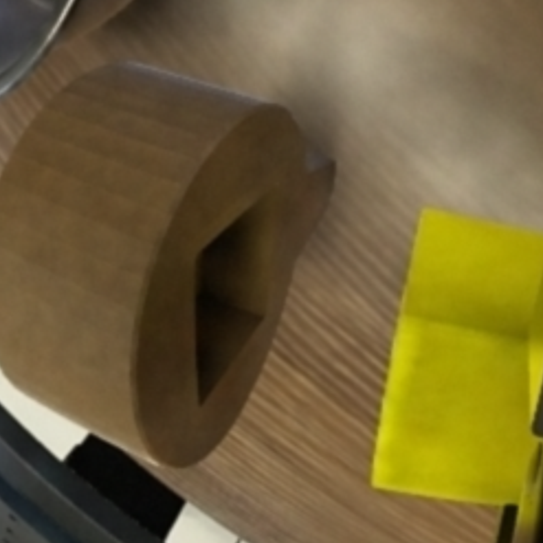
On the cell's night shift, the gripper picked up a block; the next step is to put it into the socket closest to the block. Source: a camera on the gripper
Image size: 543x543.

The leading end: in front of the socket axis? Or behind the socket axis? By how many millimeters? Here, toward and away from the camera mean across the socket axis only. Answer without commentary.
in front, 18 mm
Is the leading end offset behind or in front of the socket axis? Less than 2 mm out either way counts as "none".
in front
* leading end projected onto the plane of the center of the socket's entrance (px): (197, 275)
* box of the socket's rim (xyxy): [194, 181, 279, 409]
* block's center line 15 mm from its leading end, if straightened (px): (498, 371)
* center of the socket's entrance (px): (236, 291)
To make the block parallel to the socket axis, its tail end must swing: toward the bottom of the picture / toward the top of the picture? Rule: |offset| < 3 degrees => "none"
down
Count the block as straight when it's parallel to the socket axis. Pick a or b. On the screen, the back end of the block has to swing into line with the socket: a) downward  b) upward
a
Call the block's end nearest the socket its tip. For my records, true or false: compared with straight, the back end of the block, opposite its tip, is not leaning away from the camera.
False
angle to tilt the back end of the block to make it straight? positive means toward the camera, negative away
+5°
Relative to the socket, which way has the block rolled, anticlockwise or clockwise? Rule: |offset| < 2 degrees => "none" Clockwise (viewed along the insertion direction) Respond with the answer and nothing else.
none
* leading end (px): (393, 342)
